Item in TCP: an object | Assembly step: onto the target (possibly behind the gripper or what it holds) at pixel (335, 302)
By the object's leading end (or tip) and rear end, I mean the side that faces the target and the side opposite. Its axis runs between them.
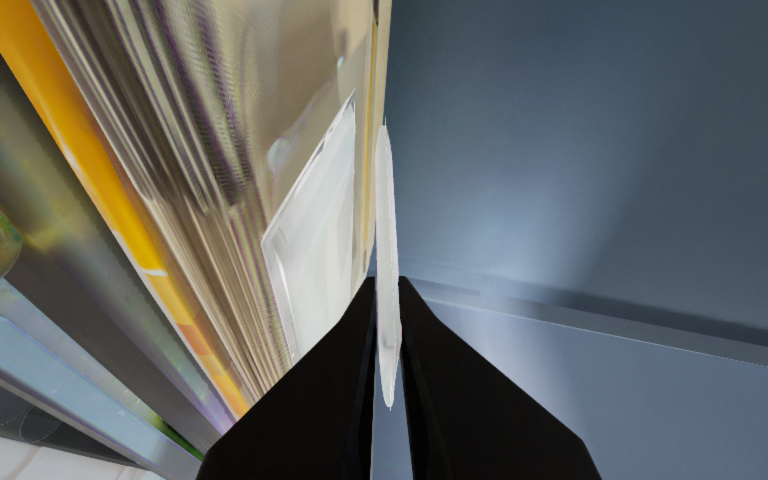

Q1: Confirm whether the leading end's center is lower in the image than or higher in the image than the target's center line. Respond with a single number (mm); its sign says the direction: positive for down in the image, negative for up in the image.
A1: 0.8

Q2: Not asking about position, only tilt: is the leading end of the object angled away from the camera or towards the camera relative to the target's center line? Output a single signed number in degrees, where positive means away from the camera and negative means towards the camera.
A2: 0

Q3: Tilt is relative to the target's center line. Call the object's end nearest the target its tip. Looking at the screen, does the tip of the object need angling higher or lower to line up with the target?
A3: Higher

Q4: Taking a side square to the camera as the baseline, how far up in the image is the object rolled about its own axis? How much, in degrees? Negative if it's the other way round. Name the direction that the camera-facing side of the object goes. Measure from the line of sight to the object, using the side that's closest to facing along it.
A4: 19

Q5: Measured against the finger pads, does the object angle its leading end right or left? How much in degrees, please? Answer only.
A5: Left, 90 degrees

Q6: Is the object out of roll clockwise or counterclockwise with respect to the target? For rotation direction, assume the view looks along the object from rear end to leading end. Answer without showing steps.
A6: Counterclockwise

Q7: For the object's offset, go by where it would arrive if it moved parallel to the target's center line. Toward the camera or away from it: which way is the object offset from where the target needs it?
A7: Away
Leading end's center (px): (379,312)
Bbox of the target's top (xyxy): [286, 108, 357, 431]
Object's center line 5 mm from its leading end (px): (387,312)
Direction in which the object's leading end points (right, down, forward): [-1.00, 0.03, 0.00]
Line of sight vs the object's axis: 89 degrees
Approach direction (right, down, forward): [-0.98, -0.18, 0.05]
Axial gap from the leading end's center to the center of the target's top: 25.2 mm
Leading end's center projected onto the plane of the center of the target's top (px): (339,304)
